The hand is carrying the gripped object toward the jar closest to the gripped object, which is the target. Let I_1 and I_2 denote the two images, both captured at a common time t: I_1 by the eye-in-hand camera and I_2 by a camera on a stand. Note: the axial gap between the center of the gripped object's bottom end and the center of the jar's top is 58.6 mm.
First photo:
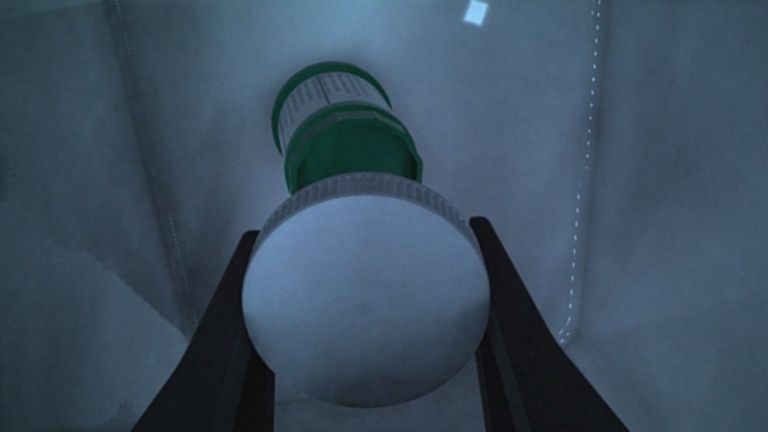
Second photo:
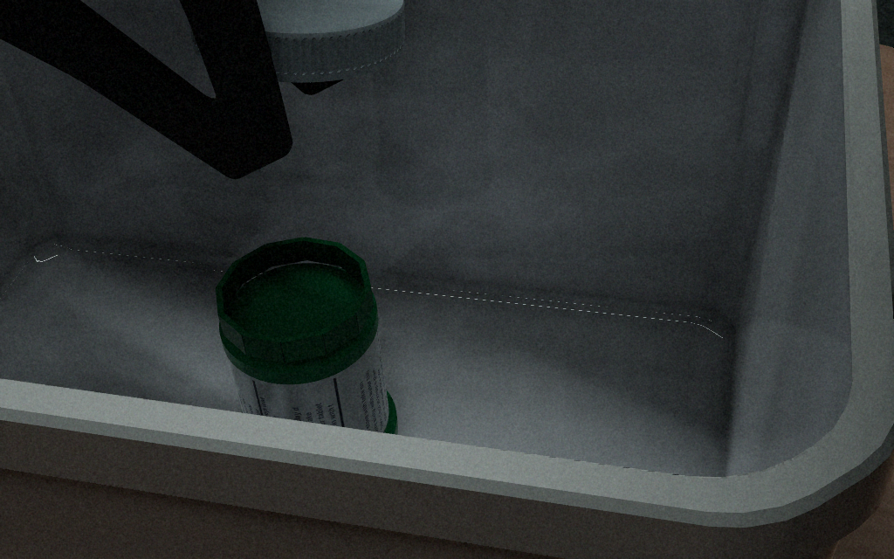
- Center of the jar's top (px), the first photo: x=358, y=182
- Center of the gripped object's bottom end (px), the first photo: x=367, y=282
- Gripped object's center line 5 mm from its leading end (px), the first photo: x=366, y=296
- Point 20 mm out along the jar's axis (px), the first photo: x=372, y=216
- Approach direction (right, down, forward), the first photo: [-0.20, -0.44, 0.87]
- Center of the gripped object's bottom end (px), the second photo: x=299, y=41
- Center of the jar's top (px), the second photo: x=293, y=287
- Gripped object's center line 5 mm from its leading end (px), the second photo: x=298, y=16
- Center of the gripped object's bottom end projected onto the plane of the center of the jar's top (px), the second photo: x=336, y=267
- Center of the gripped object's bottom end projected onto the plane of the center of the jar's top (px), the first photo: x=324, y=158
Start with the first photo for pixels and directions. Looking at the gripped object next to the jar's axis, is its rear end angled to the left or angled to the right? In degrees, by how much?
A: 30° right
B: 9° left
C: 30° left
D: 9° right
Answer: B
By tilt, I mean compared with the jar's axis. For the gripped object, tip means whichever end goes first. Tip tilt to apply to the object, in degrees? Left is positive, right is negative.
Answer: +9°
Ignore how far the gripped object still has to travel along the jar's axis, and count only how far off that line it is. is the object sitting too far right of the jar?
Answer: no
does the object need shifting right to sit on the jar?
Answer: yes
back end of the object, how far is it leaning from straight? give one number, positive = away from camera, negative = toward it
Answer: -7°
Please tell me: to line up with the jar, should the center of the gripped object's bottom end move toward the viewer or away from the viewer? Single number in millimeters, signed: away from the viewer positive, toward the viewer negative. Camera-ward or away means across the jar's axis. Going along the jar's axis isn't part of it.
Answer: 9.4
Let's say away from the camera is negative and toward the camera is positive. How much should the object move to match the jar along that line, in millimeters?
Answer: -9.4 mm
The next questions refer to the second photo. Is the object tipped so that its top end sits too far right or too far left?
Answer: right
